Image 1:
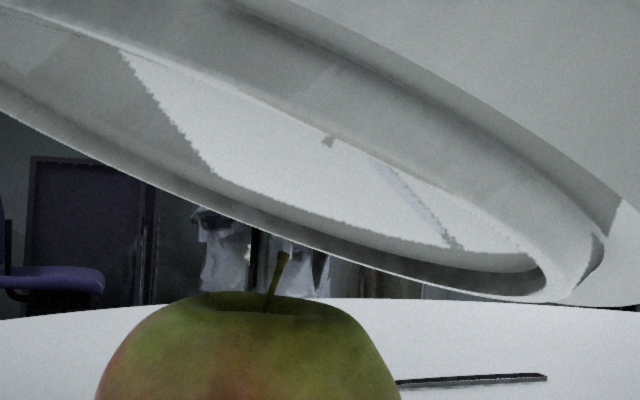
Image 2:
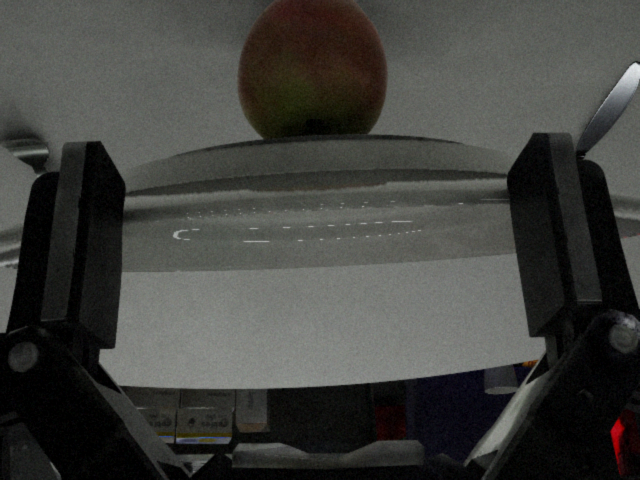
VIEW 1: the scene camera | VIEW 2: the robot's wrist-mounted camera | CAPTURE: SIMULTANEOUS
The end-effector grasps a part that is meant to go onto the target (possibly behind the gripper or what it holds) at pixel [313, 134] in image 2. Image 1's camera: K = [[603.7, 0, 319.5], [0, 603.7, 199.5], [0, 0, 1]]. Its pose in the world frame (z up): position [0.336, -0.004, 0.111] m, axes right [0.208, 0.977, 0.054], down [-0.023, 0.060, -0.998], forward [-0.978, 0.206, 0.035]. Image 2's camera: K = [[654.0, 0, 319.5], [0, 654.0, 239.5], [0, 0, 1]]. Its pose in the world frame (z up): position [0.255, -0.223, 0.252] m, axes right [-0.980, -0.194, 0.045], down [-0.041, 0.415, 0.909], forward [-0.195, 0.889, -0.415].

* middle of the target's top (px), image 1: [258, 306]
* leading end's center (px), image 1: [232, 187]
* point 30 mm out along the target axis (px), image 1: [265, 170]
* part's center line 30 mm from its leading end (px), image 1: [283, 64]
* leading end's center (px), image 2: [315, 177]
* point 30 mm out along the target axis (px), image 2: [316, 194]
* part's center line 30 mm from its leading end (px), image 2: [319, 250]
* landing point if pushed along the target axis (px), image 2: [312, 124]
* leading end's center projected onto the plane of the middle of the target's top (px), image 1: [224, 306]
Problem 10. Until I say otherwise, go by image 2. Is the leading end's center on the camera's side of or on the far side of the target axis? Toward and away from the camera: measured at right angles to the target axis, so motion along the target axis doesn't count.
camera's side
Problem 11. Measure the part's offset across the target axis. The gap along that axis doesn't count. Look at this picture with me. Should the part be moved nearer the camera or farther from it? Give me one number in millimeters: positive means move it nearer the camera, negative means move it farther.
-7.4 mm
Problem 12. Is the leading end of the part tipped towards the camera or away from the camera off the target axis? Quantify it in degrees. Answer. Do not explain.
towards, 20 deg
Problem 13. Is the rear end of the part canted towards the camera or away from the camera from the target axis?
away
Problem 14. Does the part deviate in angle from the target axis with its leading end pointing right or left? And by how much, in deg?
0 deg
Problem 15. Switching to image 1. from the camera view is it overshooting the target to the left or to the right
to the left
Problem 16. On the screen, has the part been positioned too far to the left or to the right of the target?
It has been positioned too far to the left.
